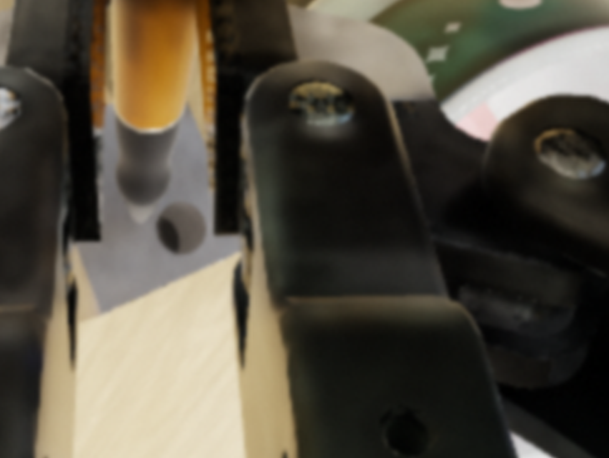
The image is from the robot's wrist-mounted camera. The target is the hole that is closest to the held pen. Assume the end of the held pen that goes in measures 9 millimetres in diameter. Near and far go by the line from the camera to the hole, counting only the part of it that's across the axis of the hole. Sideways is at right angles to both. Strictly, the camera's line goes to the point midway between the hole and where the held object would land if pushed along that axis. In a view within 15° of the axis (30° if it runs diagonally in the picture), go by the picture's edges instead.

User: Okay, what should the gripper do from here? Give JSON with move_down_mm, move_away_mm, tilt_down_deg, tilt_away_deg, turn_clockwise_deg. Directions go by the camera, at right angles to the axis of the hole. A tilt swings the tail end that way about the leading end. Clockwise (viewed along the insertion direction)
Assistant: {"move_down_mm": 5.9, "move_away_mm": 8.0, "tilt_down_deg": 16, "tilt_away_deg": 8, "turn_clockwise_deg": 0}
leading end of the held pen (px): [140, 216]
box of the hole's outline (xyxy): [156, 201, 206, 254]
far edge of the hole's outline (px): [203, 216]
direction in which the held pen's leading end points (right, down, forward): [-0.08, 0.54, 0.84]
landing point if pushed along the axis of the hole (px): [134, 219]
